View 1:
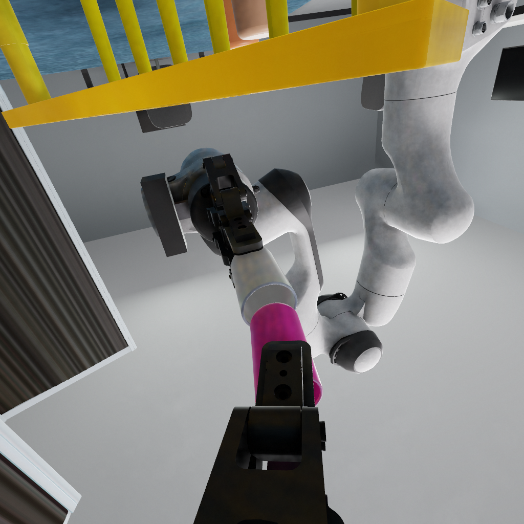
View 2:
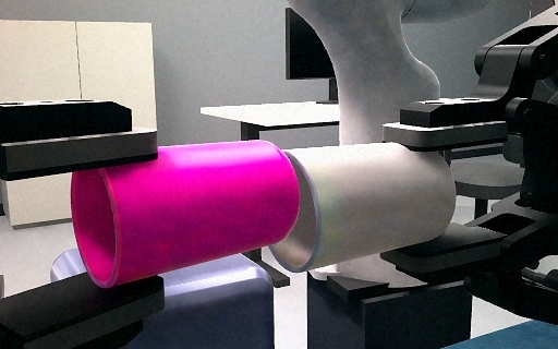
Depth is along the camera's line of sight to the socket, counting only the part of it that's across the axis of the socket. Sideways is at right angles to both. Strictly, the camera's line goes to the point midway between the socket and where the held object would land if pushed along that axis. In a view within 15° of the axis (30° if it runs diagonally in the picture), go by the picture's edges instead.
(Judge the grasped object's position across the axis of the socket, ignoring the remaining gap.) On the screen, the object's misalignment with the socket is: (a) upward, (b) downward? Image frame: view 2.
(a) upward
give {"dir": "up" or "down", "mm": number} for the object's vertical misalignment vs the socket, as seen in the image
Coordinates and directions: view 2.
{"dir": "up", "mm": 6.5}
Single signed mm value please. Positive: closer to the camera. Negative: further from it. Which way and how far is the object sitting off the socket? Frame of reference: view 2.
1.4
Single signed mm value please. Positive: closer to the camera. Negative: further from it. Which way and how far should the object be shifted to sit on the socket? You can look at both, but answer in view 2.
-1.4
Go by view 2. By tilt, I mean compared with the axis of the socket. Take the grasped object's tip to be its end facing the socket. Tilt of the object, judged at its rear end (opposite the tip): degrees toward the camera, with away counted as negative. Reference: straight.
7°
